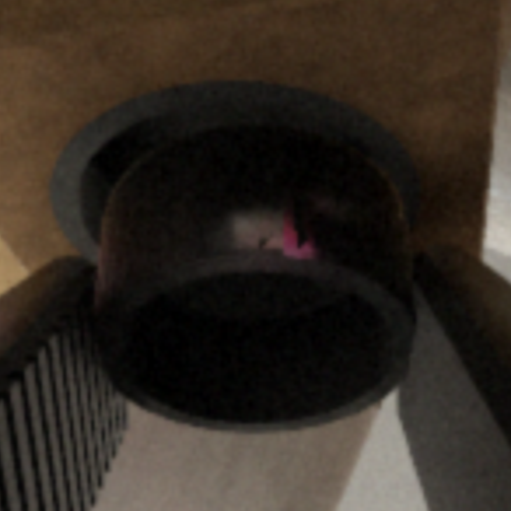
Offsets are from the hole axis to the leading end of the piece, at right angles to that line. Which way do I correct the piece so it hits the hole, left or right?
left
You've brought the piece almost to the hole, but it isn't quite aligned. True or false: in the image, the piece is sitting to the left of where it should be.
False
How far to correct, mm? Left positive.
2.1 mm
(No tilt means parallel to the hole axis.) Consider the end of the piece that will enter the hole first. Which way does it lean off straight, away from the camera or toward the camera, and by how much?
Away from the camera, 6°
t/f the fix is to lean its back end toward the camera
false
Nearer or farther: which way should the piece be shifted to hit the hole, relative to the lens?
Farther
